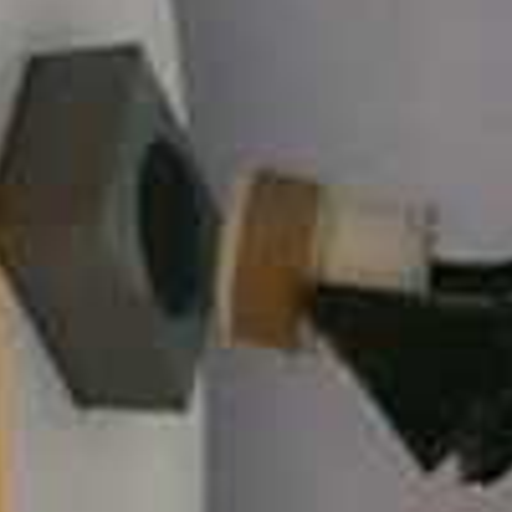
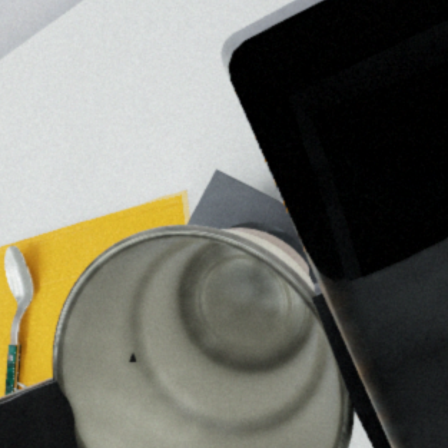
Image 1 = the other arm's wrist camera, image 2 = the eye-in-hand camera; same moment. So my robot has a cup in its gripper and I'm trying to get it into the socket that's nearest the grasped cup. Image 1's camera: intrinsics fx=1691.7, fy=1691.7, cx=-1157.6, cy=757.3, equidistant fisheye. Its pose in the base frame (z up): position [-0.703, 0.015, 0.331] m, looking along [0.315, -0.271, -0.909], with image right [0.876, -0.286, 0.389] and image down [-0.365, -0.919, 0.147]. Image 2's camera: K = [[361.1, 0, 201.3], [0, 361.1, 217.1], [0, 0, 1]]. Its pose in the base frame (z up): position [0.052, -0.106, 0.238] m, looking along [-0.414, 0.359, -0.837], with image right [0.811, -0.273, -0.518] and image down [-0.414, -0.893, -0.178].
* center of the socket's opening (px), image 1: (171, 228)
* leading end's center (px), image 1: (229, 246)
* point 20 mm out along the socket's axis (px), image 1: (214, 227)
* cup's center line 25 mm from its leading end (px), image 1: (286, 262)
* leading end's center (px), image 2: (243, 301)
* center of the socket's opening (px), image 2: (248, 288)
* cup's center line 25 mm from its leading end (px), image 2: (232, 316)
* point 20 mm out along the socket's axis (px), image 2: (232, 287)
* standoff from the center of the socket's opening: 23.4 mm
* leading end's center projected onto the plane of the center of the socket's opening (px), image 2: (262, 300)
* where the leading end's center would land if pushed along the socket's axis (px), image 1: (178, 247)
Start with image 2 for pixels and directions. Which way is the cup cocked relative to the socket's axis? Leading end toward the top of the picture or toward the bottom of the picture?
up
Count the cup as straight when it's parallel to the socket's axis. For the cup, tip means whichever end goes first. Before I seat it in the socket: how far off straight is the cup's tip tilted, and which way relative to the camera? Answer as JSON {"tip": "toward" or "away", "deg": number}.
{"tip": "away", "deg": 14}
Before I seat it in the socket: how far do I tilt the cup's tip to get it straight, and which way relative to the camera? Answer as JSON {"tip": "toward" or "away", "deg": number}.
{"tip": "toward", "deg": 14}
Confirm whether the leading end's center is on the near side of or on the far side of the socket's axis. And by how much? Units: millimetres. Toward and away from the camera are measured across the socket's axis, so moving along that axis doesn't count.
near side, 7.3 mm
